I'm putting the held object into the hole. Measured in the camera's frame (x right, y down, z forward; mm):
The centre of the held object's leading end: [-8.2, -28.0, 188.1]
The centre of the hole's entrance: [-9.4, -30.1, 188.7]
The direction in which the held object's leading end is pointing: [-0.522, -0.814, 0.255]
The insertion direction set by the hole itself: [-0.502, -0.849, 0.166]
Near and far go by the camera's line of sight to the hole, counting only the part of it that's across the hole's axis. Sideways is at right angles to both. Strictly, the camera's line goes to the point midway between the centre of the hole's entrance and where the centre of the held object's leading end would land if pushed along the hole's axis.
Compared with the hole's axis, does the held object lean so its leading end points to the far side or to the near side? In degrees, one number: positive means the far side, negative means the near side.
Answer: 5
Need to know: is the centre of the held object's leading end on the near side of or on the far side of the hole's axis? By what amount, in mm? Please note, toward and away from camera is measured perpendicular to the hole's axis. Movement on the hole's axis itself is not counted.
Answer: 0 mm
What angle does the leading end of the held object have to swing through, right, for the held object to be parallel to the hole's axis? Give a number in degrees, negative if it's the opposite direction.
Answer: 2
